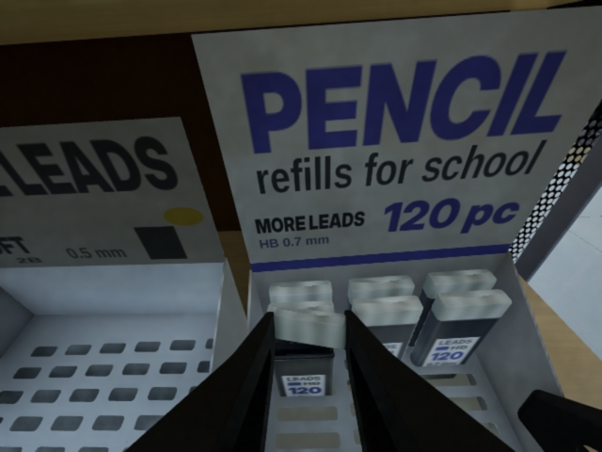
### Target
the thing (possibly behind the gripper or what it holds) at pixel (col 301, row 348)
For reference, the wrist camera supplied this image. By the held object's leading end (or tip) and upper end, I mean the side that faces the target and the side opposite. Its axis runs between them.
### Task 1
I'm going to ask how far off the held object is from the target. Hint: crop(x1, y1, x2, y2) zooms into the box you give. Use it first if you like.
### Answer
crop(240, 260, 400, 420)
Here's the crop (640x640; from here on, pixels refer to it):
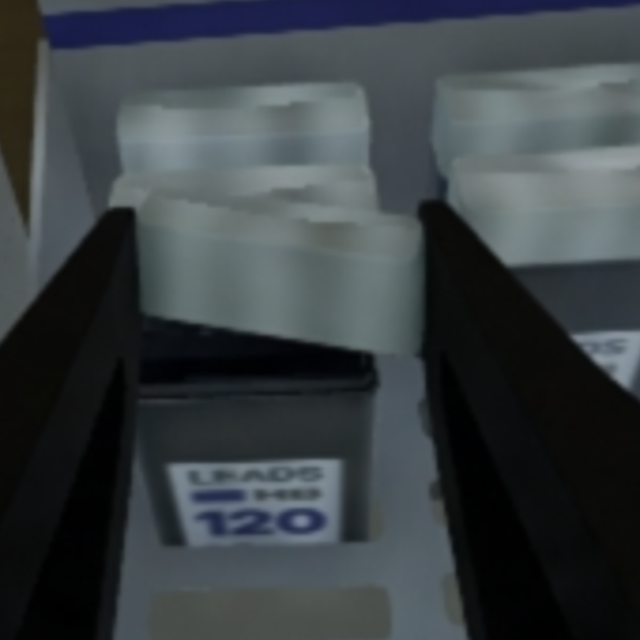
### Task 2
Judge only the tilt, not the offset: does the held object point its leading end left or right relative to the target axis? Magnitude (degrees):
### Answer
Left, 2°
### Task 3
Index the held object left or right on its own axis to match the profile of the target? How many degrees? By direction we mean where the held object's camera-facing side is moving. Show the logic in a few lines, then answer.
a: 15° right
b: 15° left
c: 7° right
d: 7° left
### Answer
Across its leading end, its midline runs from (146, 291) to (423, 335)
Matched to the target, that would run from (137, 316) to (421, 308)
So it's rolled about 15° left
So: a
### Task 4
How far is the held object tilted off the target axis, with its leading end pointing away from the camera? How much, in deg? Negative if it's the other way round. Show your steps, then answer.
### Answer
Leading end at (279, 312)
10 mm back along its center line: (276, 233)
If it were straight, that would be at (276, 263)
The difference has a component of 33.6 px farther from the camera
At about 8.5 px/mm, that's 33.6 / 8.5 = 4.0 mm
Its upper end leans asin(4.0 / 10) = 24° that way, so its leading end points closer to the camera
So: -24
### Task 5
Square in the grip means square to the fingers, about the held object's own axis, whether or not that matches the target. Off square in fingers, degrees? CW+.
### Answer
+15°
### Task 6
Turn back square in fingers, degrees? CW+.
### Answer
-15°
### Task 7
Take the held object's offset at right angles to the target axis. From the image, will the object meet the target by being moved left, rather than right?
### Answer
Yes
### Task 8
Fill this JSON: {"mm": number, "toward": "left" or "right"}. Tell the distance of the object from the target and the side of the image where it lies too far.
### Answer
{"mm": 4.3, "toward": "right"}
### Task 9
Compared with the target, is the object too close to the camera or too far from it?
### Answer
Too close
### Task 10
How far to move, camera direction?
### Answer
1.8 mm away from the camera.
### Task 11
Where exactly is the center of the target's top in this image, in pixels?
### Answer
(245, 354)
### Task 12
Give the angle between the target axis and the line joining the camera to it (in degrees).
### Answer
27°
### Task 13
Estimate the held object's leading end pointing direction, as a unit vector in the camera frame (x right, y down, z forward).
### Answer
[0.04, 0.97, 0.22]
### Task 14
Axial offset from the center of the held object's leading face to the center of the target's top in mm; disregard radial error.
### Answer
12.2 mm
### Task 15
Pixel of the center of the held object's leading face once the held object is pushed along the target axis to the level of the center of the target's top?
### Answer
(282, 366)
